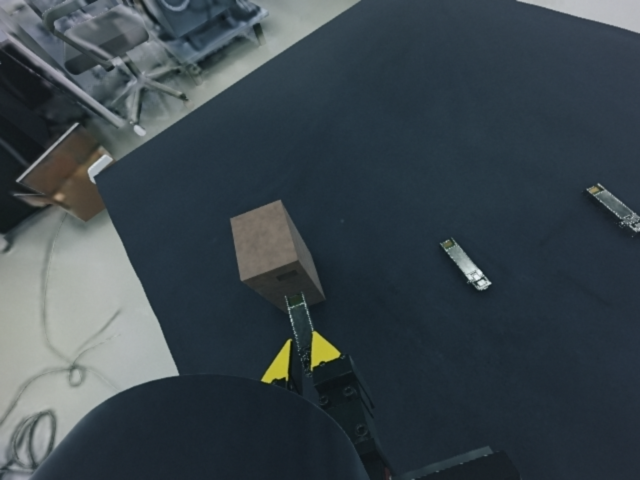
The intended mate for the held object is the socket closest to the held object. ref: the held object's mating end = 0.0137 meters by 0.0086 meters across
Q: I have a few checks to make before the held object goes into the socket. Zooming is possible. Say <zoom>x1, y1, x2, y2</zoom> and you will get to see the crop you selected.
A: <zoom>200, 240, 330, 370</zoom>
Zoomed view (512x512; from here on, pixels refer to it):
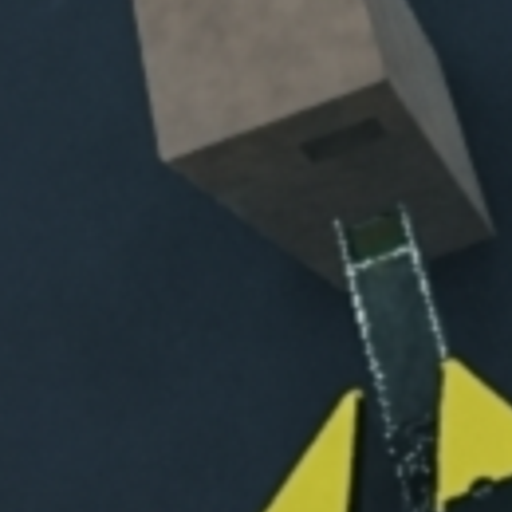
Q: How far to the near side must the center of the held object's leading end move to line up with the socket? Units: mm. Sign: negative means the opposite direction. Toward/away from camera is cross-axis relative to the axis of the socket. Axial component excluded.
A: +8
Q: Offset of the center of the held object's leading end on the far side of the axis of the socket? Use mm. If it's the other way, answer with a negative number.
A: +8
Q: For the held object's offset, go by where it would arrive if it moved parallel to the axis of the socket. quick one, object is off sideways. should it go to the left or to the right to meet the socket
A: to the left
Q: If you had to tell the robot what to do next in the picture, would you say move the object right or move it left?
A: I'd say move it left.
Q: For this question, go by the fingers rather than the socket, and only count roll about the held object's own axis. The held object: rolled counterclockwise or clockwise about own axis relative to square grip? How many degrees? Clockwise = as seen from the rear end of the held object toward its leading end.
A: 3° clockwise
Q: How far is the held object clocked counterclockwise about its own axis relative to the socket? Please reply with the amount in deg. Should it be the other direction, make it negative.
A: -1
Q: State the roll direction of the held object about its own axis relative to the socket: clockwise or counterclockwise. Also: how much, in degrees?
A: 1° clockwise
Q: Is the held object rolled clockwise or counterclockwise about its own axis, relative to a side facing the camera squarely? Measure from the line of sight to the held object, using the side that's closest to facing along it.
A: counterclockwise
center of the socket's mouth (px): x=344, y=140
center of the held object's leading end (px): x=373, y=214
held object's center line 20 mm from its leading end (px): x=400, y=313
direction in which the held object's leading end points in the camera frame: [-0.29, -0.80, 0.53]
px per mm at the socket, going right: 5.3
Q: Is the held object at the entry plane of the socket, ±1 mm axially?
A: no
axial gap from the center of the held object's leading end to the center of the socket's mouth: 13 mm
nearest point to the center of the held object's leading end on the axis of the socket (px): x=360, y=202
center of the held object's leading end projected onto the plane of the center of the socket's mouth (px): x=356, y=154
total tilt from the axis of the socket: 3°
